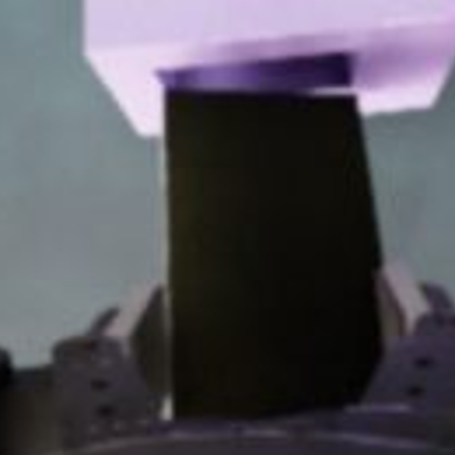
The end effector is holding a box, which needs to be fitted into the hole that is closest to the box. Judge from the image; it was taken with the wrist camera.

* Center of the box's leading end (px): (253, 115)
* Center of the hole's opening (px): (258, 79)
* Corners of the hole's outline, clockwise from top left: (153, 70), (359, 49), (352, 86), (170, 104)
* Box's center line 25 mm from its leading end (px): (260, 207)
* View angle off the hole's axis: 70°
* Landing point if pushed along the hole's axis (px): (250, 79)
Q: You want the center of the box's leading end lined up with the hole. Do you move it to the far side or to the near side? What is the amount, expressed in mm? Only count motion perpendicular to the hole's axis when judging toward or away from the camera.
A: Hard to tell from this view: probably between 6.0 mm to the near side and 5.0 mm to the far side. I'd look again from closer, or from another side.
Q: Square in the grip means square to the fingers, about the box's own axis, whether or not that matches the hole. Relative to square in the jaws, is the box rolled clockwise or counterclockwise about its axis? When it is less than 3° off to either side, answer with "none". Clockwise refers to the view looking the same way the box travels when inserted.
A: Clockwise
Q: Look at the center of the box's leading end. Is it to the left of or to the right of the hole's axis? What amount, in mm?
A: 2.1 mm left
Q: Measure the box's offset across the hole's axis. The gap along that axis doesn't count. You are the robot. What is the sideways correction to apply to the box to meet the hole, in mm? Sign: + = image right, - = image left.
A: +2.1 mm
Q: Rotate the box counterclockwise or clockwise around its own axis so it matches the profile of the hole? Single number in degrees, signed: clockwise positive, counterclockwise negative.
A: -14
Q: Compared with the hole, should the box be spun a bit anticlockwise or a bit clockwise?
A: anticlockwise
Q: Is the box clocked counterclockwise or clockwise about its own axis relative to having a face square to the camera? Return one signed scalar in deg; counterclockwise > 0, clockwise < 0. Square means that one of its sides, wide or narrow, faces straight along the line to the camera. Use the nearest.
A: -12
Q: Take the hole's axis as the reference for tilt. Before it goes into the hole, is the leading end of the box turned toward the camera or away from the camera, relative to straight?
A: away
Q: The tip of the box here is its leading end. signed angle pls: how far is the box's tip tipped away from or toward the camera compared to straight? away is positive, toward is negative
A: +11°
